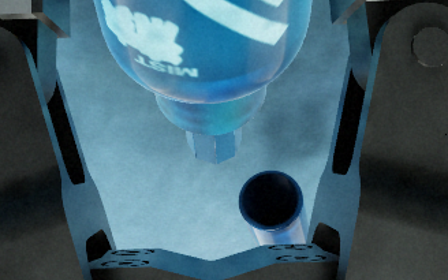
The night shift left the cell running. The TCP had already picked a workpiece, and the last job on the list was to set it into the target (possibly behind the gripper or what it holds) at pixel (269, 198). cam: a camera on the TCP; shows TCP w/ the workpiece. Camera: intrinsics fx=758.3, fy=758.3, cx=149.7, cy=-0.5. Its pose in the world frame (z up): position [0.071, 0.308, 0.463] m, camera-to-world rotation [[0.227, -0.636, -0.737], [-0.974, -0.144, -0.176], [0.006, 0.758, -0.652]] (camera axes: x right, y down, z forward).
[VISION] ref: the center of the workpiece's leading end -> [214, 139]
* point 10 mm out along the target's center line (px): [264, 182]
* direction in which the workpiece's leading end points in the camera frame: [0.11, 0.63, 0.77]
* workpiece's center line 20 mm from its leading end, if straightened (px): [196, 97]
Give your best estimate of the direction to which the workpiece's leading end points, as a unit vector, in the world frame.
[-0.94, -0.33, -0.02]
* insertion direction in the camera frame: [0.27, 0.63, 0.73]
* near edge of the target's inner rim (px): [279, 223]
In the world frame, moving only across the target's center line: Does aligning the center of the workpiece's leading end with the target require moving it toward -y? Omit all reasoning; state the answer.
yes
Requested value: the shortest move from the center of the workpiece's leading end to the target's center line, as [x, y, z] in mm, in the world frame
[4.3, -7.9, 2.7]
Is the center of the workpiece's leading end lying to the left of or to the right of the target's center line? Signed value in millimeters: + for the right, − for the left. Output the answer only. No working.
-8
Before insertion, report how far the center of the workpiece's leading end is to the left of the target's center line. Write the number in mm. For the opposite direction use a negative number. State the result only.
8
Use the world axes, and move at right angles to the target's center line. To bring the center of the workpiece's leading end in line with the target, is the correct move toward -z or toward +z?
+z
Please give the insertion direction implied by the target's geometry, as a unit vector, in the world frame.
[-0.88, -0.48, 0.00]
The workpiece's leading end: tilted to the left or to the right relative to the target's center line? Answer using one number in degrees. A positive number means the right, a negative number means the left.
-8.8
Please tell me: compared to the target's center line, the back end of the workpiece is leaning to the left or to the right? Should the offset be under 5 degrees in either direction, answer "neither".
right
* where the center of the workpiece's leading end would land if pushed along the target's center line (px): [236, 193]
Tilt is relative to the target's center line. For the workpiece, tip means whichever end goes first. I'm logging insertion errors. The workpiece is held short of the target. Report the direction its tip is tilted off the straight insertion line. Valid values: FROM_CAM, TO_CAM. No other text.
FROM_CAM
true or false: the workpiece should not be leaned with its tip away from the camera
true
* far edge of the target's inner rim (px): [260, 175]
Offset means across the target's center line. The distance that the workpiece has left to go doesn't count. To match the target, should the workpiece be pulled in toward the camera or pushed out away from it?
Pulled in
